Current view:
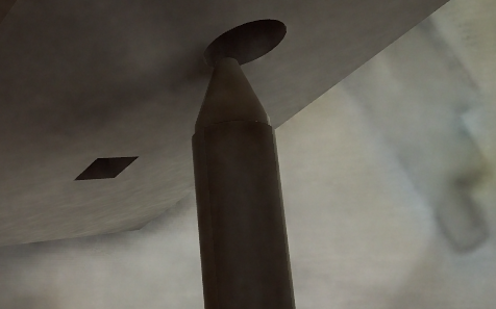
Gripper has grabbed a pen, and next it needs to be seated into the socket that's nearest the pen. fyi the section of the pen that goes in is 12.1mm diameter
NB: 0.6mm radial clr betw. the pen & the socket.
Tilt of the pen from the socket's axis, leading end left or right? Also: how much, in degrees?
14° right

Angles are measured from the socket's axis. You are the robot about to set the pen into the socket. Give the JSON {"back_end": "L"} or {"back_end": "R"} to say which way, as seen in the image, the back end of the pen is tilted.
{"back_end": "L"}

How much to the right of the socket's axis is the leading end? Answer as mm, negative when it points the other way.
-3.4

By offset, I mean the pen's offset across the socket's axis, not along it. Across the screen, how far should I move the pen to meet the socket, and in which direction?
3.4 mm to the right
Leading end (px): x=225, y=59
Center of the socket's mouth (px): x=244, y=44
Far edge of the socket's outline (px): x=250, y=61
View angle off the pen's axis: 64°
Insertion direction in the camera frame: [-0.31, -0.89, 0.32]
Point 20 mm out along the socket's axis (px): x=292, y=163
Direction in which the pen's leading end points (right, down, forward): [-0.07, -0.94, 0.33]
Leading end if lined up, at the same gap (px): x=247, y=51
